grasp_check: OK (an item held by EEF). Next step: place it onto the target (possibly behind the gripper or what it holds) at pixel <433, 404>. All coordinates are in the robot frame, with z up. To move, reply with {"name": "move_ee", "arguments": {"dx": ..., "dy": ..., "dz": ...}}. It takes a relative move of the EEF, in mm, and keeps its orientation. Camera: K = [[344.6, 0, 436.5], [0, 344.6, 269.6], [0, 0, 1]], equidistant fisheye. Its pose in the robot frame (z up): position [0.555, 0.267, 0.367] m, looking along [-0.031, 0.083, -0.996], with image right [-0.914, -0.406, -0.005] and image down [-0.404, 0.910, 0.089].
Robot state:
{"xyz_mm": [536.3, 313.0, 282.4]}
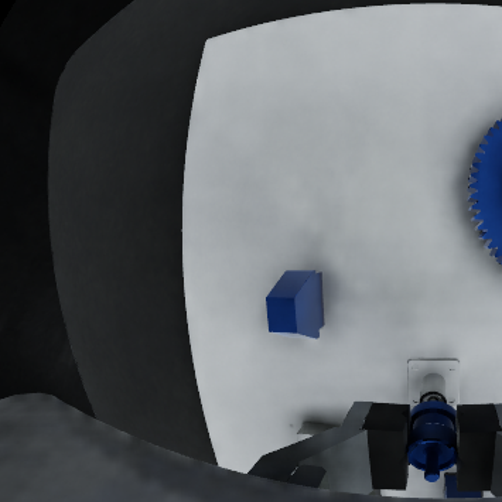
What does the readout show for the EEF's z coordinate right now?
282.4 mm

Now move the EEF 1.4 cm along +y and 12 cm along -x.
{"name": "move_ee", "arguments": {"dx": -120.0, "dy": 14.0, "dz": 0.0}}
